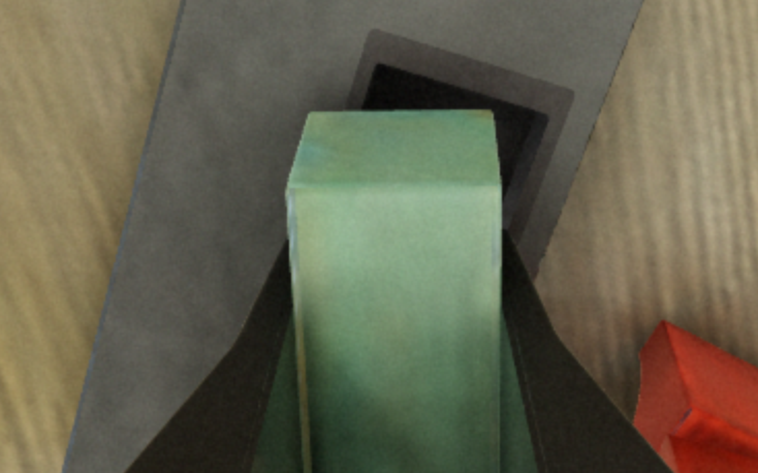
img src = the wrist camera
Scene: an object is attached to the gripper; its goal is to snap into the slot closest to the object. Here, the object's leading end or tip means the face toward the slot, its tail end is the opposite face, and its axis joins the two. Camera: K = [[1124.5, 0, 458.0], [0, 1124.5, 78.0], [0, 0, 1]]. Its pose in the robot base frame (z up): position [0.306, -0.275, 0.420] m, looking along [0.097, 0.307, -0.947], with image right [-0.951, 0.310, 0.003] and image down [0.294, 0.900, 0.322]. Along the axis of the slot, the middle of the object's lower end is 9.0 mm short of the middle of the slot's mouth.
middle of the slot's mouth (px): (409, 245)
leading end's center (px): (404, 276)
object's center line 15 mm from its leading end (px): (401, 323)
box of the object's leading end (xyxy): [307, 107, 493, 427]
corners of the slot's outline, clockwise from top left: (376, 61), (550, 115), (440, 410), (279, 366)
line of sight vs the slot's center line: 27°
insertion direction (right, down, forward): [0.00, -0.32, 0.95]
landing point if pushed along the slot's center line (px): (407, 251)
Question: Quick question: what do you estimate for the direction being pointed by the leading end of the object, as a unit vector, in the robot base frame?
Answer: [0.00, -0.01, -1.00]
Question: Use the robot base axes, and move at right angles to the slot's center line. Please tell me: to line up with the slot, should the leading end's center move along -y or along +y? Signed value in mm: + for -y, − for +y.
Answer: 1
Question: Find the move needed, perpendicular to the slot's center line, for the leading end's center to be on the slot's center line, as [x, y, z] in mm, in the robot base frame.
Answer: [-0.8, -0.9, 0.0]
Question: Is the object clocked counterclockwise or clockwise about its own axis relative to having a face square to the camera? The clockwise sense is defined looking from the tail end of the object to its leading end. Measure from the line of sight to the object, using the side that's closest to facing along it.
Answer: counterclockwise
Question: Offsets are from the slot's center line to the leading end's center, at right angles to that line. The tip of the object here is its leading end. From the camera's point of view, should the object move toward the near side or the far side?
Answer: Toward the near side.
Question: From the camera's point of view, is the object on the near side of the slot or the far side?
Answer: The far side.
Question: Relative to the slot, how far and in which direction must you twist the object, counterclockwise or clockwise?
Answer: Twist it 18° clockwise.
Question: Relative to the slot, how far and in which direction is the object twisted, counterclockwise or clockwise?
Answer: It's twisted 18° counterclockwise.
